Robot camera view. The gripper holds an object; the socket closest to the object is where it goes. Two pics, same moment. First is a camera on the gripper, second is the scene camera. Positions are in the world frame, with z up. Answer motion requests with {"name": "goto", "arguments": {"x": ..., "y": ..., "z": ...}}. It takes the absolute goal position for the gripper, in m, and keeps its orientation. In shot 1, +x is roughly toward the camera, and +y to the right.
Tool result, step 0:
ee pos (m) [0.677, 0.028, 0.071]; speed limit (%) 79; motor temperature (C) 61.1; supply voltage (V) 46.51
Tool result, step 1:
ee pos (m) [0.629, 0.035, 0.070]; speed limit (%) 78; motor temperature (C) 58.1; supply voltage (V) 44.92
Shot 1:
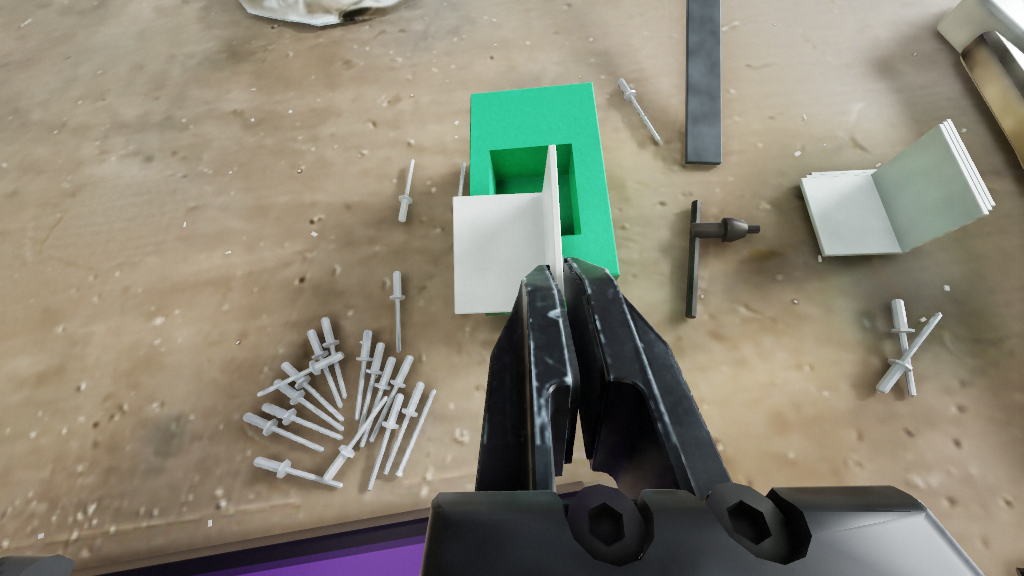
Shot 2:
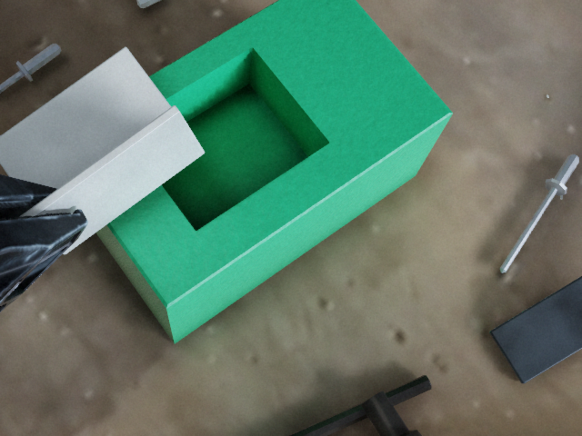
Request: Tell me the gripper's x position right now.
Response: 0.629 m

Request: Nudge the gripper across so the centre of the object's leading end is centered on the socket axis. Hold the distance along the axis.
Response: {"name": "goto", "arguments": {"x": 0.599, "y": 0.047, "z": 0.070}}

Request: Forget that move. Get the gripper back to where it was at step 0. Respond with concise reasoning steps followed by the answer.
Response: Now at [0.629, 0.035, 0.070]
Move by [0.048, -0.007, 0.001]
x: 0.629 + 0.048 = 0.677
y: 0.035 - 0.007 = 0.028
z: 0.070 + 0.001 = 0.071
=> {"name": "goto", "arguments": {"x": 0.677, "y": 0.028, "z": 0.071}}
